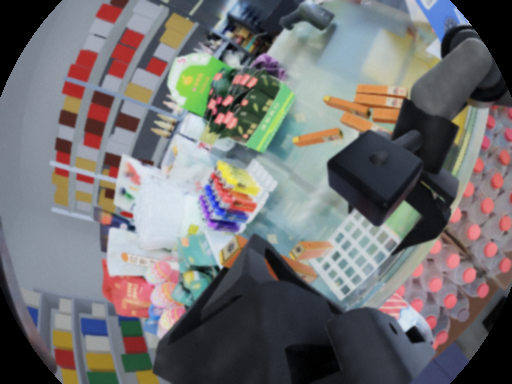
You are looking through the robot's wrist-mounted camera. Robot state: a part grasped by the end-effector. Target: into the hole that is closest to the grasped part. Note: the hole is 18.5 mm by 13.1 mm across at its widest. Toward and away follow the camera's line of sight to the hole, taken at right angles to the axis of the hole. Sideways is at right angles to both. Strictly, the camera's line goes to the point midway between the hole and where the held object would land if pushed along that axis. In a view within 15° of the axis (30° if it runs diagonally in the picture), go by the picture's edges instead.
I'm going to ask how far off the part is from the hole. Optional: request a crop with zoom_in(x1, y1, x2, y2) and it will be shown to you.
zoom_in(250, 230, 390, 370)
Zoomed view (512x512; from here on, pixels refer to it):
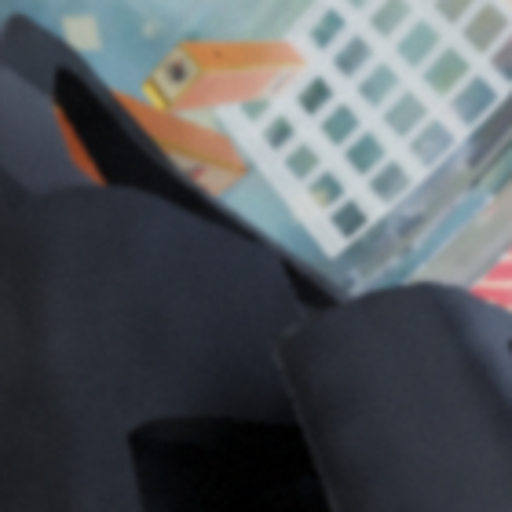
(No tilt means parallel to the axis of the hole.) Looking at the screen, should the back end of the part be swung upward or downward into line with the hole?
downward
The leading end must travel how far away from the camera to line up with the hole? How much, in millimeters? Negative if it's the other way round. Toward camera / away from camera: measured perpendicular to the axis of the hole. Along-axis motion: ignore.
1.2
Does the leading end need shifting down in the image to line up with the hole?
no
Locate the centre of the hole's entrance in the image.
(329, 128)
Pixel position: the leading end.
(210, 175)
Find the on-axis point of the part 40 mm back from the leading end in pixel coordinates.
(96, 139)
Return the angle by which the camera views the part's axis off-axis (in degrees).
35 degrees
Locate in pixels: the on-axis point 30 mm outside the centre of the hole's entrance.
(294, 139)
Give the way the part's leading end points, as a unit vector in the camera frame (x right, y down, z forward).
[0.72, 0.48, 0.49]
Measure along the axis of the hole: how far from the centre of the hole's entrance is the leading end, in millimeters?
Hard to tell from this far: probably 76 to 101 mm. A closer look would settle it.
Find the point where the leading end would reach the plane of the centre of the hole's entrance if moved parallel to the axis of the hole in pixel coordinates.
(335, 134)
